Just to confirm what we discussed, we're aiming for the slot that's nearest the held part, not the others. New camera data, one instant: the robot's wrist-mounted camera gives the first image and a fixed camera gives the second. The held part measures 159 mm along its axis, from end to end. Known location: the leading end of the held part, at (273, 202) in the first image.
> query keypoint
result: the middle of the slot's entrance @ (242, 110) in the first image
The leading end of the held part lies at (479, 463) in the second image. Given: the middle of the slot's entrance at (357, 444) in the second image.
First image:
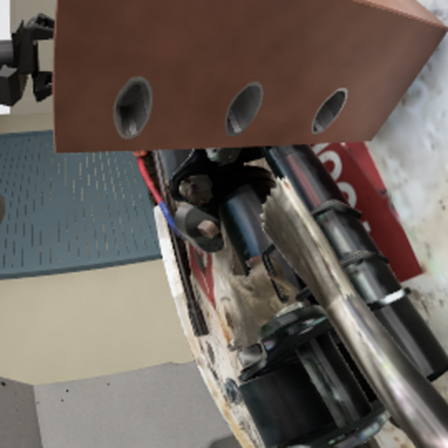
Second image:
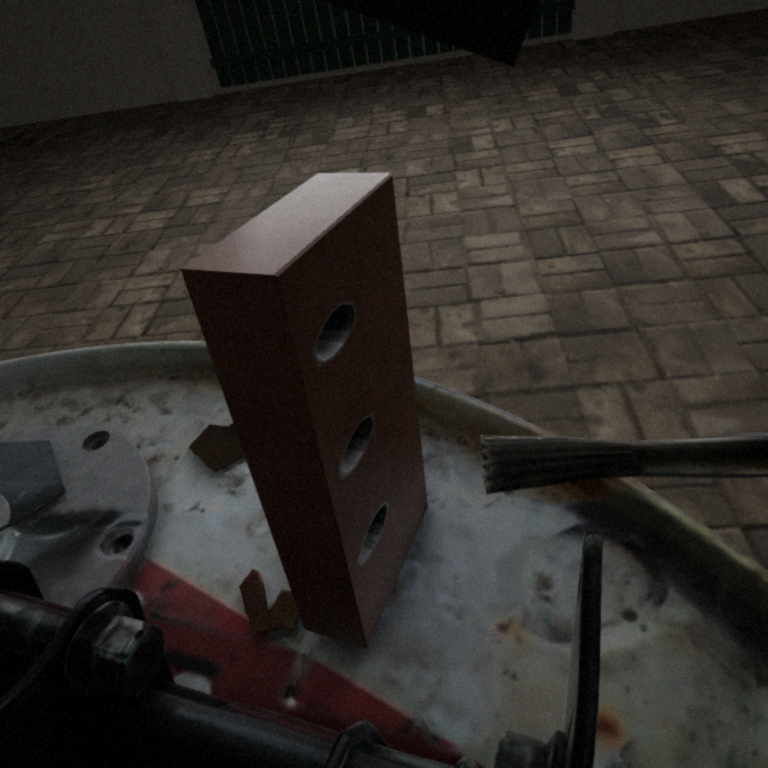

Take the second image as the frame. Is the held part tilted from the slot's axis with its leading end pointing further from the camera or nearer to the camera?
Nearer
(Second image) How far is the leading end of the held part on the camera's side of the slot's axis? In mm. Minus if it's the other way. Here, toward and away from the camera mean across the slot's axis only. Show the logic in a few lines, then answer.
The second image: leading end at (479, 463), slot at (357, 444)
The first image: leading end at (273, 202), slot at (242, 110)
Let g be the gap along the axis, d the offset away from the second image's camera, and s the offset downward in the second image
s ≈ -0.7 mm
In the second image it looks 26.7 mm out along the axis: 0.92 g + 0.39 d = 26.7
In the first image it looks -3.1 mm across the axis (right is positive): 0.99 d + 0.14 s = -3.1
Solving: g = 30.3 mm, d = -3.0 mm
Answer: +3.0
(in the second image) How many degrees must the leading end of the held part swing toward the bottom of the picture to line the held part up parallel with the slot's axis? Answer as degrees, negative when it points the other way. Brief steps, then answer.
Leading end at (479, 463)
50 mm back along its center line: (734, 462)
If it were straight, that would be at (744, 510)
The difference has a component of 47.4 px toward the top of the picture
At about 5.24 px/mm, that's 47.4 / 5.24 = 9.0 mm
Its tail end leans asin(9.0 / 50) = 10° that way, so its leading end points toward the bottom of the picture
Answer: -10
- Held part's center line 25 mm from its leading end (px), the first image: (326, 283)
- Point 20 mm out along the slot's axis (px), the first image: (269, 164)
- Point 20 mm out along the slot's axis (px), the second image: (437, 458)
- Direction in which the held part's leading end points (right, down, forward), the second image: [-0.98, 0.03, 0.21]
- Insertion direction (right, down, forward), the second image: [-0.92, -0.13, 0.36]
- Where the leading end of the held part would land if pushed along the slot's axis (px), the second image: (353, 440)
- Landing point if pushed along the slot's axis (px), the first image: (232, 114)
